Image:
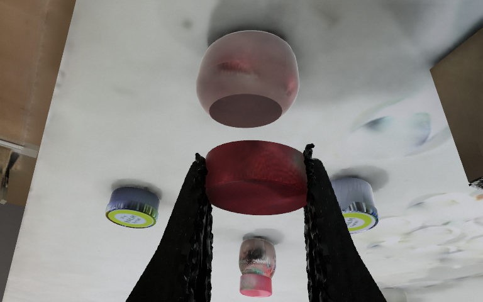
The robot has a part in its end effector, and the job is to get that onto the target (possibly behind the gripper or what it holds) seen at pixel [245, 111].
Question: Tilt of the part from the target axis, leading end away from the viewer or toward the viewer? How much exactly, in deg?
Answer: toward, 4 degrees
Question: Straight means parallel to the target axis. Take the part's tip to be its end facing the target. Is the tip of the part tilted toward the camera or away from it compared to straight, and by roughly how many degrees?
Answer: Toward the camera, 4°
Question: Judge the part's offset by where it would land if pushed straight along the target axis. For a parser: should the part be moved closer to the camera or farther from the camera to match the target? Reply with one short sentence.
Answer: It should be moved farther from the camera.
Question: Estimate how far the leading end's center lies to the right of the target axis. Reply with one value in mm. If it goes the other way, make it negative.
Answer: +4.6
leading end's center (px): (256,162)
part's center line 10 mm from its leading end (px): (255,189)
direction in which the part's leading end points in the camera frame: [0.05, -0.87, 0.49]
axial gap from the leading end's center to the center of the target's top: 24.1 mm
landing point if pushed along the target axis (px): (257,108)
